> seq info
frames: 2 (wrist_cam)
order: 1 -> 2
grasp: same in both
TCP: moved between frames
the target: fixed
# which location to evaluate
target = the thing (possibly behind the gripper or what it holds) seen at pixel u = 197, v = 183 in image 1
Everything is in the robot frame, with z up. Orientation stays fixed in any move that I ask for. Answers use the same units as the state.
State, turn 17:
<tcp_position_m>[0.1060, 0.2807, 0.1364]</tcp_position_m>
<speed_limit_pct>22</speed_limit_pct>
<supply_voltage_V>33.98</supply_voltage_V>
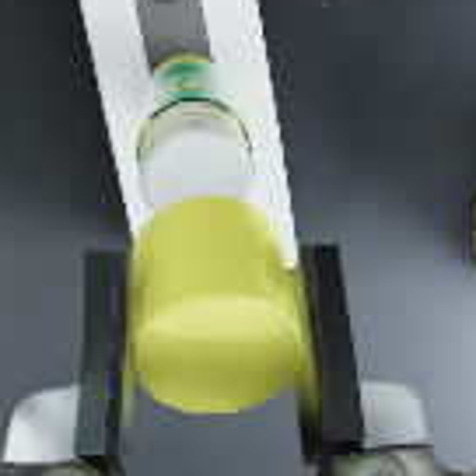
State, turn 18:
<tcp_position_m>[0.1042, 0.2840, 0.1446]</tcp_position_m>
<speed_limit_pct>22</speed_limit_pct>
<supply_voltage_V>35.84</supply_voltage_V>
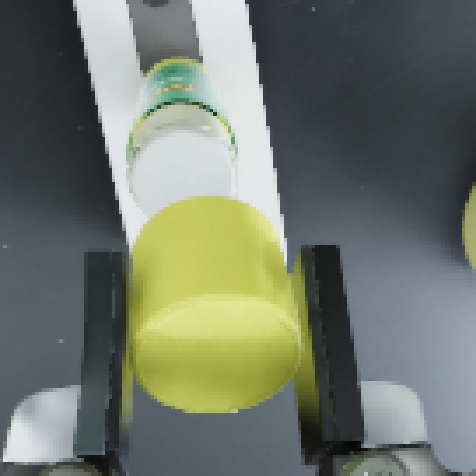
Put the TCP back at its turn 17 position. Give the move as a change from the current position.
[0.0018, -0.0033, -0.0082]
